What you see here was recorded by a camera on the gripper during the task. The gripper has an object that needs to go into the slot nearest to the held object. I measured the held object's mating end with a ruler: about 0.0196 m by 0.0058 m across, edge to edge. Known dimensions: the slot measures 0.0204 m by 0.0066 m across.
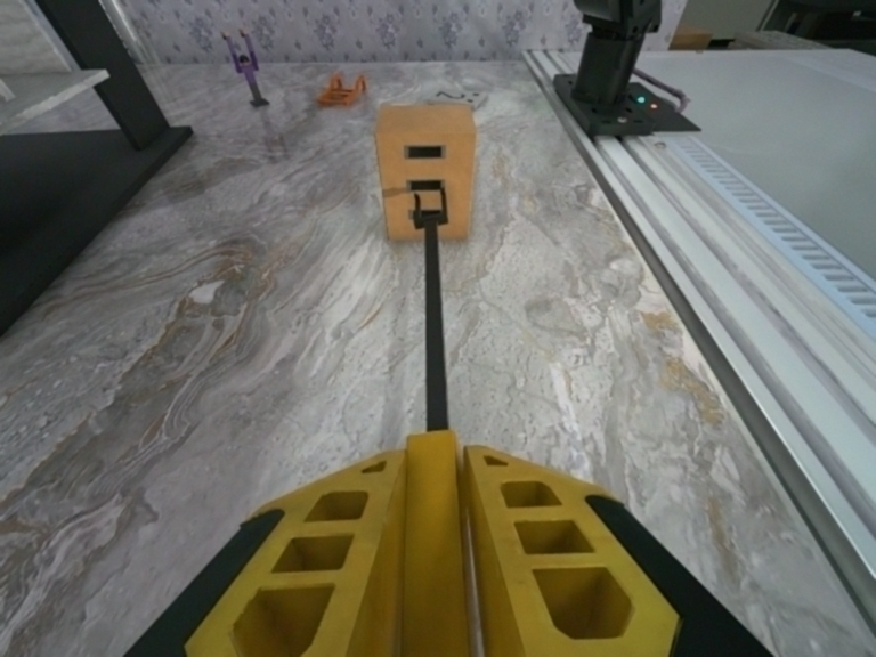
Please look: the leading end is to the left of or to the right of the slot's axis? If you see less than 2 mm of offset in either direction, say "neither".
right
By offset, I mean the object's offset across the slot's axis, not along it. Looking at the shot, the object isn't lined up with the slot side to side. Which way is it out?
Right
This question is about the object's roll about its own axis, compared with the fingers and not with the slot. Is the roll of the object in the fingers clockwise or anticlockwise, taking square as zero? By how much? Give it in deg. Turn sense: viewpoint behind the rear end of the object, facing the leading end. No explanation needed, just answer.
anticlockwise, 10.2°
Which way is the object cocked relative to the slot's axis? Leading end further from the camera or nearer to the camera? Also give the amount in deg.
further, 1.7°
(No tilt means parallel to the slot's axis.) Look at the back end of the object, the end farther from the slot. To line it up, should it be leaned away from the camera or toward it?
Away
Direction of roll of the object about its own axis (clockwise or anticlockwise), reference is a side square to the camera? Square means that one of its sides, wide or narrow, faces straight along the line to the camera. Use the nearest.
anticlockwise
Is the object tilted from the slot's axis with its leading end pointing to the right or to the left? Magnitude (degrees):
right, 0.1°
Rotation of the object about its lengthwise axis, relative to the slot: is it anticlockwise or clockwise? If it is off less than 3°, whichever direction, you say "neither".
anticlockwise
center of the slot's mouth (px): x=425, y=185
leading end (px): x=430, y=194
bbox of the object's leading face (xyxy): [414, 186, 446, 201]
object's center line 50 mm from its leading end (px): x=431, y=238
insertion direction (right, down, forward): [-0.03, -0.77, 0.64]
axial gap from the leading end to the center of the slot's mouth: 11.1 mm
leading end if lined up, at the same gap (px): x=425, y=194
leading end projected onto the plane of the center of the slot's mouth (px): x=429, y=185
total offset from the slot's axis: 2.7 mm
